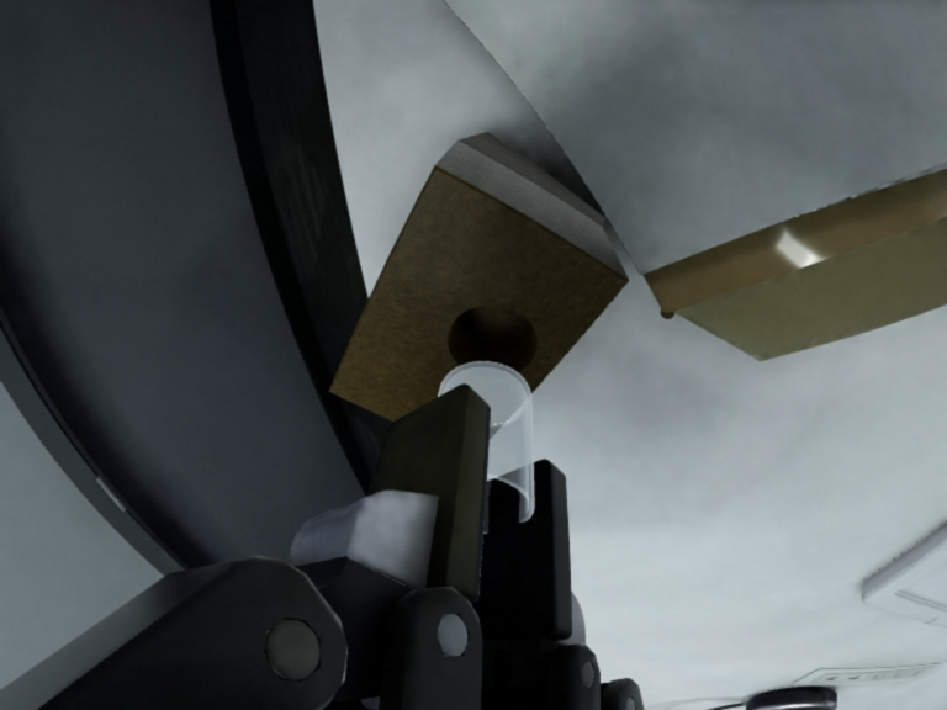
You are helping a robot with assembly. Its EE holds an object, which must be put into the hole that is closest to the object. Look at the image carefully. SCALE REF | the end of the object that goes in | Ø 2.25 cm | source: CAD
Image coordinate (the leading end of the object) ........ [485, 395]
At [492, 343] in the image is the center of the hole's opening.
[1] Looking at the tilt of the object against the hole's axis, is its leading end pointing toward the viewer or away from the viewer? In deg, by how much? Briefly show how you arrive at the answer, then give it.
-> If it were straight, the object would be seen about 43° from end-on
It's seen about 44° from end-on
Its tail end leans 44 - 43 = 1° away from the viewer, so its leading end points toward the viewer
=> Toward, 1 degree
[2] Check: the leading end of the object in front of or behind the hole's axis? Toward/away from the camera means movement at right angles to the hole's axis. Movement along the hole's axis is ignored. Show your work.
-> Leading end at [485, 395], hole at [492, 343]
Gap along the axis ≈ 24.2 mm
Pushed straight in, it lands at [491, 337]
Its miss has a component of 6.1 px toward the viewer
Scale that way ≈ 2.87 px/mm
Offset = 6.1 / 2.87 = 2.1 mm
=> In front
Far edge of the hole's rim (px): [489, 377]
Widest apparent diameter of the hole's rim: 89 px
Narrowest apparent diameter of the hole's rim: 73 px
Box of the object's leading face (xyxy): [439, 359, 531, 426]
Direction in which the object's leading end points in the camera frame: [0.09, -0.61, 0.78]
